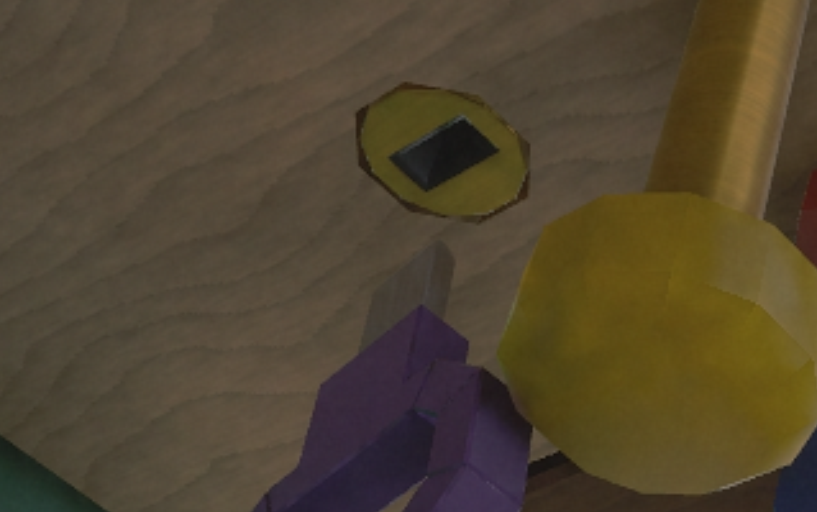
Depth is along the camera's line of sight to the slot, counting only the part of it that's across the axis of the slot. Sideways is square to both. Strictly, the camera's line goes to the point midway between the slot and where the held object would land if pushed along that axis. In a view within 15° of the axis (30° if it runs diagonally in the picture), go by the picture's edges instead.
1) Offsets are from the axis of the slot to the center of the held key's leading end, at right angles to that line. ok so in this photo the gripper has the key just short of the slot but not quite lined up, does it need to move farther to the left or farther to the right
farther to the left

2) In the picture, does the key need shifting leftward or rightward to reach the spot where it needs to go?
It needs shifting leftward.

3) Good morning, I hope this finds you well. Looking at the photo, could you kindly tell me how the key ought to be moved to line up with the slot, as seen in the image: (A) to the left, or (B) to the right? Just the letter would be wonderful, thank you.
A

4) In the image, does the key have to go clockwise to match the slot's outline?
Yes.

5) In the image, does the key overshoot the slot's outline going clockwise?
No.

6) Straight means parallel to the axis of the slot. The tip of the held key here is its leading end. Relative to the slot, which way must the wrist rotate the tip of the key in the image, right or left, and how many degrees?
Right, 6 degrees

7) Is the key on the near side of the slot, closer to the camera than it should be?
Yes

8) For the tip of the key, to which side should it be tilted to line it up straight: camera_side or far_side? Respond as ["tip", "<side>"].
["tip", "camera_side"]

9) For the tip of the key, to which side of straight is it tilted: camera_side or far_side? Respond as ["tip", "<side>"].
["tip", "far_side"]
